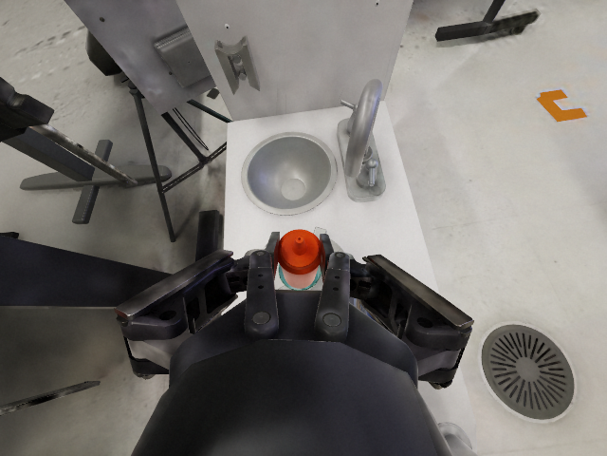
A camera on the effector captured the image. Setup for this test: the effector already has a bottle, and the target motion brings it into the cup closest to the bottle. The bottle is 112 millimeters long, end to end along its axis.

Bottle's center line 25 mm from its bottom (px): (299, 267)
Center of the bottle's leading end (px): (299, 272)
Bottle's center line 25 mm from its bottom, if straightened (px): (297, 268)
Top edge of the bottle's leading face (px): (299, 256)
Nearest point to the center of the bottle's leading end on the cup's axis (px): (299, 267)
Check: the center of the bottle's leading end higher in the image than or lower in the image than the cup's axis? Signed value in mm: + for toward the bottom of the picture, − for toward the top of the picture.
4.8
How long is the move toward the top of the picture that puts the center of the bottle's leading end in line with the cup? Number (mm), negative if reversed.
4.8
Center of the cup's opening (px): (299, 268)
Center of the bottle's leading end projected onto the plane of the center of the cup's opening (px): (300, 272)
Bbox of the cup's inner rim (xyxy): [279, 248, 320, 289]
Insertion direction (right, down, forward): [0.08, 0.34, 0.94]
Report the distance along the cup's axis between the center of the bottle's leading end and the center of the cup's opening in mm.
Hard to tell from nearly end-on: about 0 to 26 mm. A look from the side would settle it.
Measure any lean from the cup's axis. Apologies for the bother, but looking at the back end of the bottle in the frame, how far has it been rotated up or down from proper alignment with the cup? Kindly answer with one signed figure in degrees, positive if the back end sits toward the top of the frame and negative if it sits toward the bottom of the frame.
+2°
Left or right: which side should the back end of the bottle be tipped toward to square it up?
Left
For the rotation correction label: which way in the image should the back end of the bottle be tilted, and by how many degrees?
Left, 6°
